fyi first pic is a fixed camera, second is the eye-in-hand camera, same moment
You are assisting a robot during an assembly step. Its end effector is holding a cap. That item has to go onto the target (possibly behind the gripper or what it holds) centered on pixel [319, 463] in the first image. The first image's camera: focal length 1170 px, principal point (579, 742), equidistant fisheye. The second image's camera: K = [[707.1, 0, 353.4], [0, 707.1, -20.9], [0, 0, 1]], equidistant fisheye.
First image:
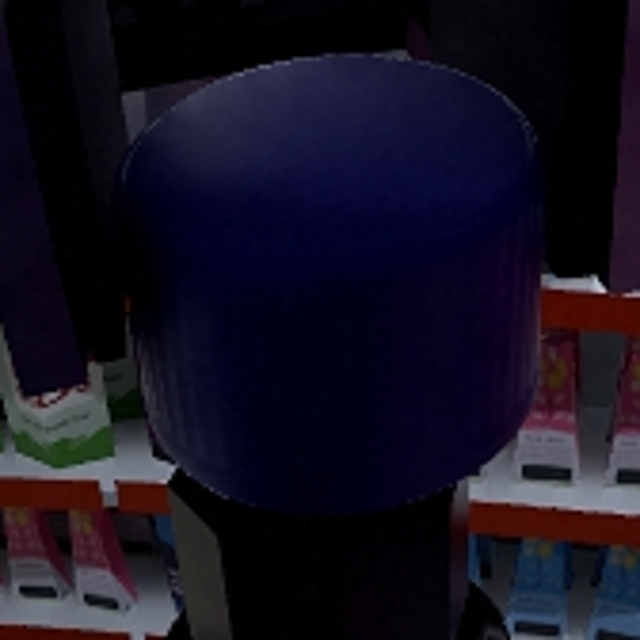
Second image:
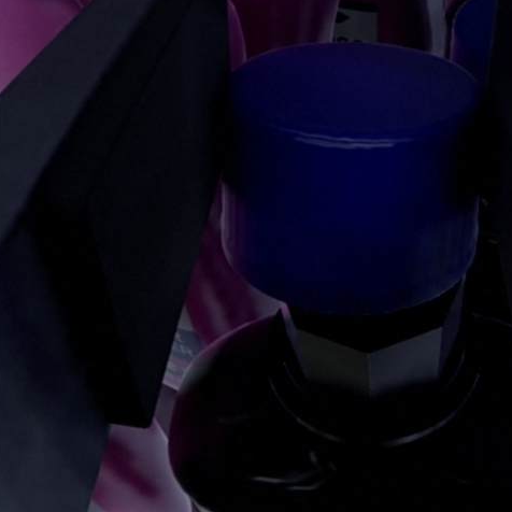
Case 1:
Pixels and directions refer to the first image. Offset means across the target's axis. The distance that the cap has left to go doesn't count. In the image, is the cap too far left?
No
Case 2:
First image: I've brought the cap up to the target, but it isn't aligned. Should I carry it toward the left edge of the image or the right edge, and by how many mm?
The left edge, 2 mm
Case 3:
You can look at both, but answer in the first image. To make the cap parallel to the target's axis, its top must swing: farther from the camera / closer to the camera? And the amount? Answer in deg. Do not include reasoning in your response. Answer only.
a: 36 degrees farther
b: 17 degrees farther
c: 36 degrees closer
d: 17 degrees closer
b
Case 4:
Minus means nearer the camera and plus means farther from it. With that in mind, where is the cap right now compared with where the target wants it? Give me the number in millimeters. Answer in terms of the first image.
+1 mm
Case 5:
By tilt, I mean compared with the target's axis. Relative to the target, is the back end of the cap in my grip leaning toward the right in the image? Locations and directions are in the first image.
No
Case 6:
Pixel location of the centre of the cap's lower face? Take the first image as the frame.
(342, 368)
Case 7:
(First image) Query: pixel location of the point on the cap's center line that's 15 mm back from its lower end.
(329, 197)
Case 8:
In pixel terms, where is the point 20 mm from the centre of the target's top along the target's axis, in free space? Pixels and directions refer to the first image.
(306, 208)
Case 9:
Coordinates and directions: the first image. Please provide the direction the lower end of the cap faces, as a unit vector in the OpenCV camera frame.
[-0.09, 0.49, 0.87]
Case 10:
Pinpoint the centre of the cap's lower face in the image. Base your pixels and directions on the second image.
(349, 235)
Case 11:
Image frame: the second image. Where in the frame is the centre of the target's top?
(369, 270)
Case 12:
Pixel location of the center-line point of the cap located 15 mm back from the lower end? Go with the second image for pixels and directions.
(353, 116)
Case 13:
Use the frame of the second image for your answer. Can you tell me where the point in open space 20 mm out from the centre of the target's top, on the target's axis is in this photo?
(364, 152)
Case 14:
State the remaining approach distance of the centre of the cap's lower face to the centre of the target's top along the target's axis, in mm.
7 mm
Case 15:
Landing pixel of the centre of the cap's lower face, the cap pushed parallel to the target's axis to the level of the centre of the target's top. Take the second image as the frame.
(352, 273)
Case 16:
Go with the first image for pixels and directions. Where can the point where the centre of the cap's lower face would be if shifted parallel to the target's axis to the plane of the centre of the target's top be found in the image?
(346, 456)
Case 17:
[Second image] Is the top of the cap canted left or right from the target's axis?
right
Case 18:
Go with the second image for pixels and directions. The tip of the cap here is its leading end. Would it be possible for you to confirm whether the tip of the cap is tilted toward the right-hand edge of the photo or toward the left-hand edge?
It is tilted toward the left-hand edge.
